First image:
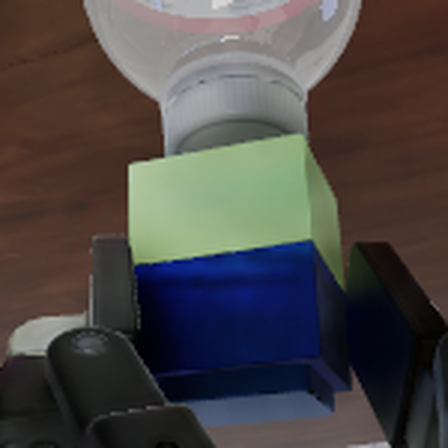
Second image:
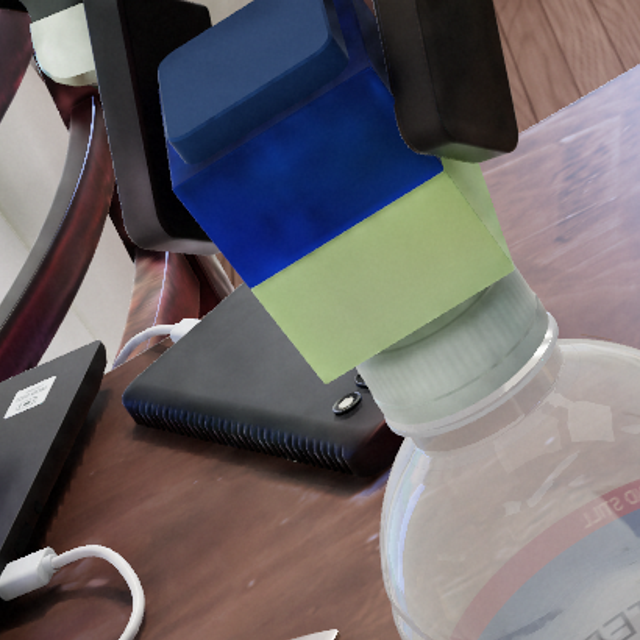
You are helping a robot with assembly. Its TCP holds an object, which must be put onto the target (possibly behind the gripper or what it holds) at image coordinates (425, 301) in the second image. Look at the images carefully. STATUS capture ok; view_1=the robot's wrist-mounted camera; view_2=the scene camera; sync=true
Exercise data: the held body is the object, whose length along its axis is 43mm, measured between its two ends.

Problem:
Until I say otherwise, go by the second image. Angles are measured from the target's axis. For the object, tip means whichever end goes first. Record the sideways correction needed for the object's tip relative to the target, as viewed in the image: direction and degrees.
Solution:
Left, 3°

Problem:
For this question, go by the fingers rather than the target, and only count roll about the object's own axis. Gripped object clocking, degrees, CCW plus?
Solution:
+26°

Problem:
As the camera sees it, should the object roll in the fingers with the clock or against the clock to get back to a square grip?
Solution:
with the clock

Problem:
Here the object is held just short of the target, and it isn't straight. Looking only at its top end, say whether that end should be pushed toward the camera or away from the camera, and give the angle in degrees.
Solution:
Away from the camera, 7°
